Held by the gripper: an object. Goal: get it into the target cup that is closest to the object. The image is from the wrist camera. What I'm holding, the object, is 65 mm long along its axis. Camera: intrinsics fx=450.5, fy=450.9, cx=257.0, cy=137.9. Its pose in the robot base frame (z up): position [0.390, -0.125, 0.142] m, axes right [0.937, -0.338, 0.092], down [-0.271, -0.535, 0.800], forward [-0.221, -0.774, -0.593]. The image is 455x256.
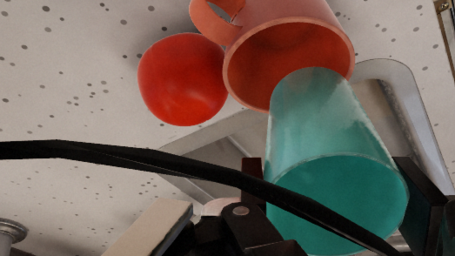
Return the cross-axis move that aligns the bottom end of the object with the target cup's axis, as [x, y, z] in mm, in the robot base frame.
[-5.3, 12.2, 0.0]
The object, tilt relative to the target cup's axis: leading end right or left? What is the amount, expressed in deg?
Right, 1°
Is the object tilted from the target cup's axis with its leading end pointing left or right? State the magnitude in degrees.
Right, 1°
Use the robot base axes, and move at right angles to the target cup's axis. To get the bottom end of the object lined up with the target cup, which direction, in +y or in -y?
+y
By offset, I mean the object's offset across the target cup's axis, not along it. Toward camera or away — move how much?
11 mm toward the camera.
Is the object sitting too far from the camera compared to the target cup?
Yes
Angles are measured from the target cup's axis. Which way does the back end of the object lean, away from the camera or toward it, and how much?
Toward the camera, 17 degrees.
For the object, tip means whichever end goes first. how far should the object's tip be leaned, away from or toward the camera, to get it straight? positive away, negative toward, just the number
-17°
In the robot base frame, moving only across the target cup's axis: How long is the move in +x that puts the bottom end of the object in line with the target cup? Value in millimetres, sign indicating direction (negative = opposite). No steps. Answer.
-5
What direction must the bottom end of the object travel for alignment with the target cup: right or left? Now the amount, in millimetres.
Left, 7 mm
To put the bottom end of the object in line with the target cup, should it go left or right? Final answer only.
Left
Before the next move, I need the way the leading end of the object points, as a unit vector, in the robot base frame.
[-0.03, -0.29, -0.96]
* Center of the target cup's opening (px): (289, 72)
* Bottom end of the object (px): (311, 102)
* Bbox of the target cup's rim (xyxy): [227, 22, 350, 112]
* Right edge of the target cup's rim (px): (351, 58)
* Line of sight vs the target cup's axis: 46°
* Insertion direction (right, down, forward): [-0.09, -0.80, 0.59]
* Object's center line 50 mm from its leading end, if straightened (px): (333, 202)
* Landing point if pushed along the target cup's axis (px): (307, 86)
